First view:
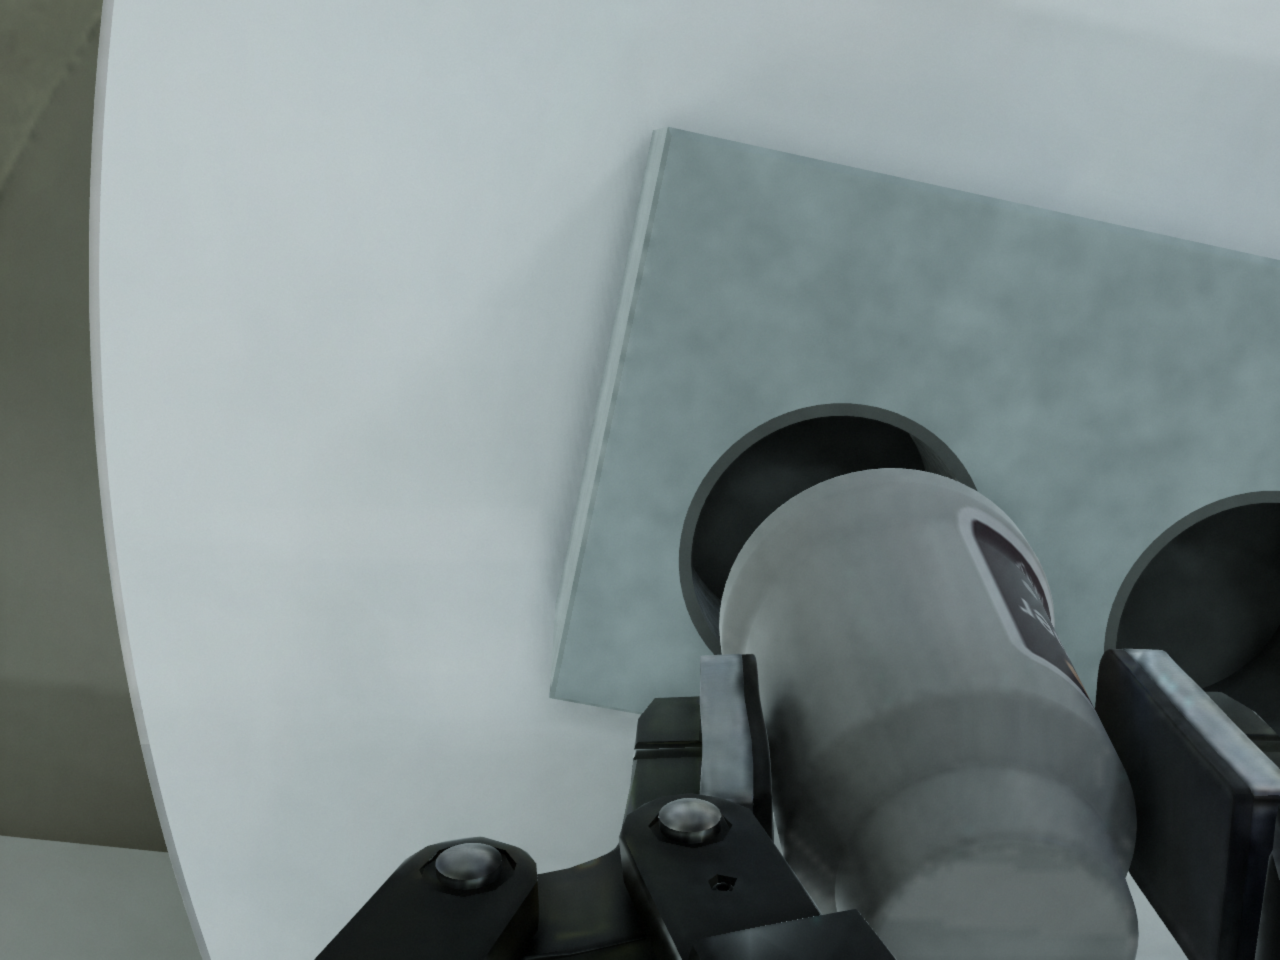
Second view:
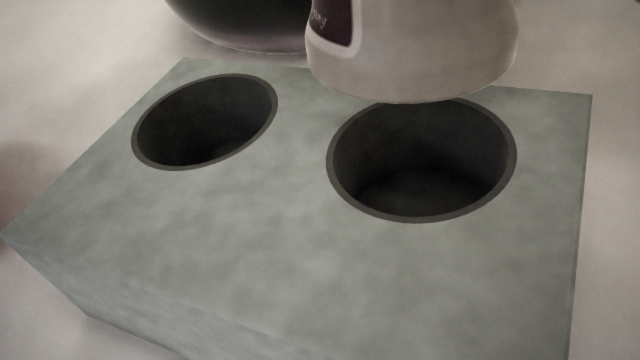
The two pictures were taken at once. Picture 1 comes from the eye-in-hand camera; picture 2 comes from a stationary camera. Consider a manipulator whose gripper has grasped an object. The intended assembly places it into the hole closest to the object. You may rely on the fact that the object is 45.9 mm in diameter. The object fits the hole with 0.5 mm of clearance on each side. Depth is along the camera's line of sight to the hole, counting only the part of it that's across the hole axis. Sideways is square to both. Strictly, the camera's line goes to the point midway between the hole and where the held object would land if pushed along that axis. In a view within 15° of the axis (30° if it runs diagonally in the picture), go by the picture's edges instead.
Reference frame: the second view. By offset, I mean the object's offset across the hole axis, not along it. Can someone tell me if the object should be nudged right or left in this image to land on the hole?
It should be nudged right.

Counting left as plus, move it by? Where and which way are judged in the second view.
-1 mm

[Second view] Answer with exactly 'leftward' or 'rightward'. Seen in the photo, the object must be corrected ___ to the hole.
rightward

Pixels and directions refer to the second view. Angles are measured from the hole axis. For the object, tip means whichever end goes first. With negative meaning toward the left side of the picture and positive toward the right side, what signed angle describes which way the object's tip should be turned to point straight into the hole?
+3.8°

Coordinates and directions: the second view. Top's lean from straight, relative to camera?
6.8° away from the camera.

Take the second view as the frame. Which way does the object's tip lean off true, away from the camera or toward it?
Toward
